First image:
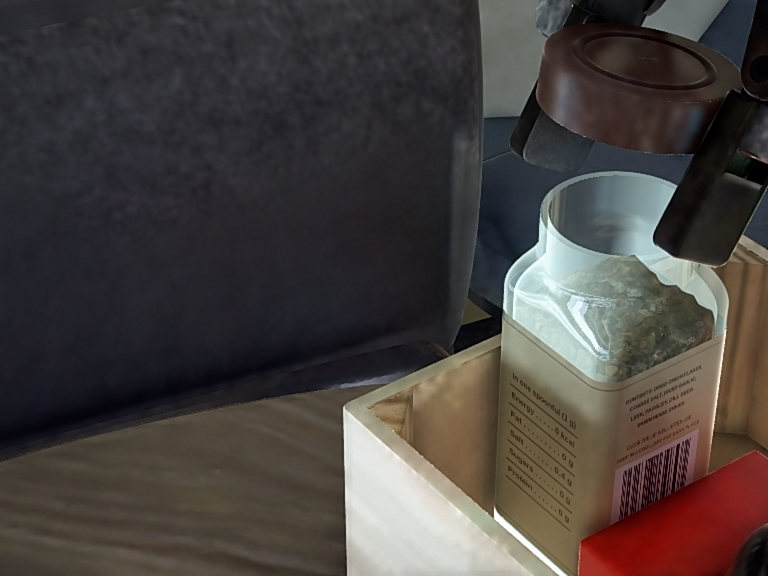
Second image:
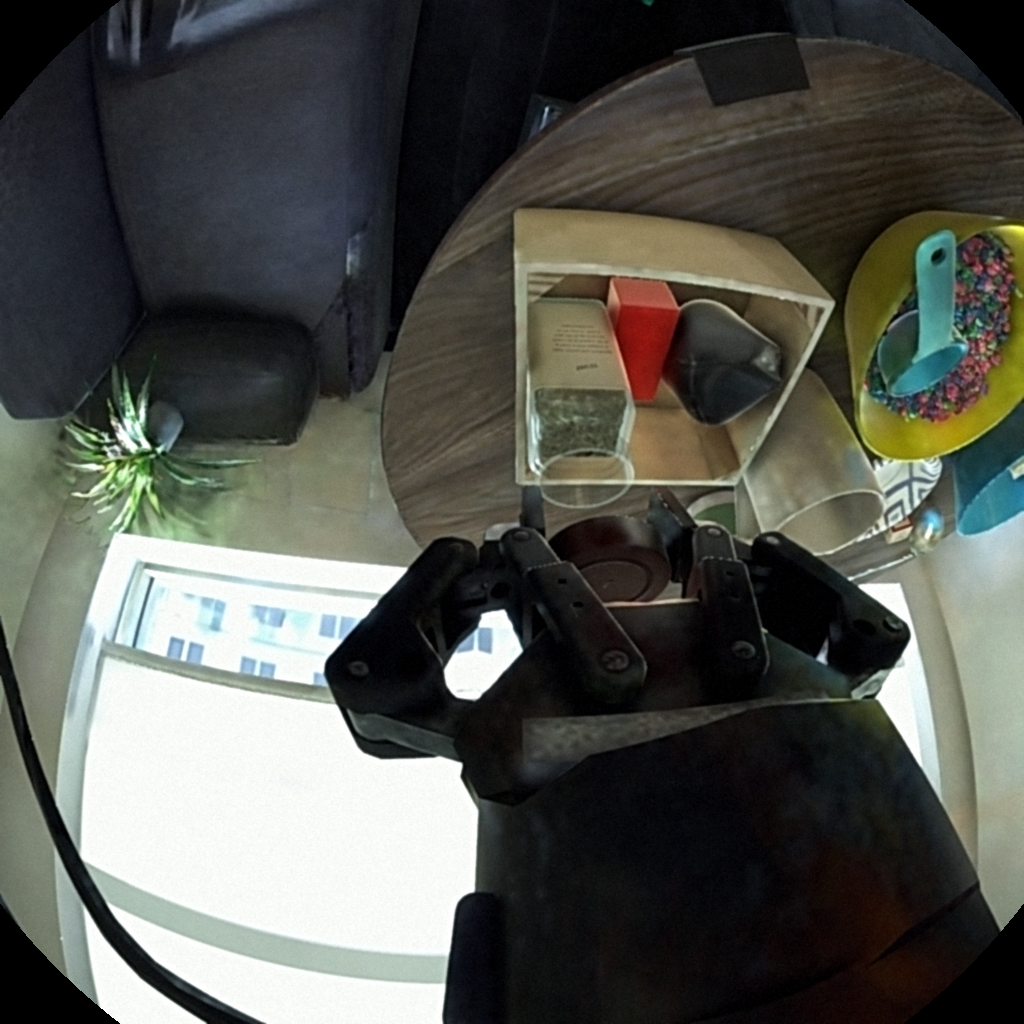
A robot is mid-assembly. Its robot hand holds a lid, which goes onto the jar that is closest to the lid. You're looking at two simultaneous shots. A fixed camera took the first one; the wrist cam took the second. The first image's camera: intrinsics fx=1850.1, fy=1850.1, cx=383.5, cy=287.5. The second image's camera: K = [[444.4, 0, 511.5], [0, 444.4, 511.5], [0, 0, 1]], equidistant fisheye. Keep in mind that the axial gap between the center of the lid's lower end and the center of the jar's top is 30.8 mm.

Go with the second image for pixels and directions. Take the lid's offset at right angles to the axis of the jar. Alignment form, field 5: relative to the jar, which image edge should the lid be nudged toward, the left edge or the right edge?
Left edge

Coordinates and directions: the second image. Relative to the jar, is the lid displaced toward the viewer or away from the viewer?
Away from the viewer

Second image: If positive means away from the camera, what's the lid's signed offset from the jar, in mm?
+4.4 mm

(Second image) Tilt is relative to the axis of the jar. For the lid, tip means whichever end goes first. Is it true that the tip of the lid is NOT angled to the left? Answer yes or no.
no

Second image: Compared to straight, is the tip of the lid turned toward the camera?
No
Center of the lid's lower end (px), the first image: (633, 111)
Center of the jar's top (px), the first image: (622, 214)
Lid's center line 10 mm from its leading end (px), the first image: (643, 70)
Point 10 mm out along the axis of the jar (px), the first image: (625, 178)
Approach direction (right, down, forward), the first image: [0.00, 0.82, 0.58]
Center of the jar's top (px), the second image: (584, 480)
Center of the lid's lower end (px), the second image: (603, 556)
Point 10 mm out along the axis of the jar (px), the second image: (587, 502)
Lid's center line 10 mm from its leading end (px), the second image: (606, 580)
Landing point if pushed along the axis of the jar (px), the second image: (594, 486)
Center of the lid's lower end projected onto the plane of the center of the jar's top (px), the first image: (623, 227)

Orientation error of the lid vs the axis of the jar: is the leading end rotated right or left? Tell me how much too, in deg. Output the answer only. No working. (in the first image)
Left, 7.1 degrees

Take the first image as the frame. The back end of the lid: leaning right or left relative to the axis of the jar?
Right
